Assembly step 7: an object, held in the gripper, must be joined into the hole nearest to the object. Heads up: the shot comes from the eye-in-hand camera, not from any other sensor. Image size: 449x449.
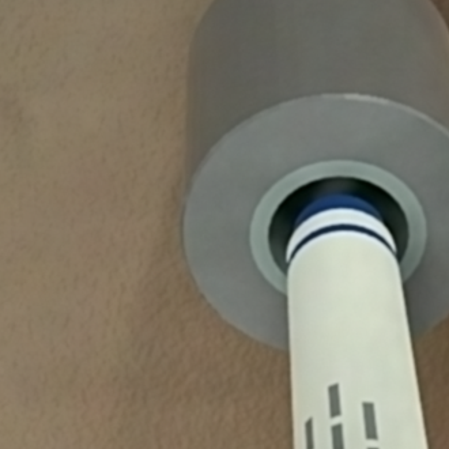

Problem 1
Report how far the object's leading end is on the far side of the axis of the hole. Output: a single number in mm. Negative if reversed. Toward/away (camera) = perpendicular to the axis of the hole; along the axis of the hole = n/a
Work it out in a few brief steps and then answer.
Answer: Leading end at (339, 232), hole at (338, 237)
Gap along the axis ≈ 2.6 mm
Pushed straight in, it lands at (337, 220)
Its miss has a component of 16.5 px closer to the camera
Scale that way ≈ 6.59 px/mm
Offset = 16.5 / 6.59 = 2.5 mm
Answer: -2.5
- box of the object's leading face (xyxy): [293, 192, 384, 270]
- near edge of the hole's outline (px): (332, 176)
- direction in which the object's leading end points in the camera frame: [-0.10, -0.67, 0.74]
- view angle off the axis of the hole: 34°
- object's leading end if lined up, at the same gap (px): (340, 248)
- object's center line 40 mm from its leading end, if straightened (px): (360, 446)
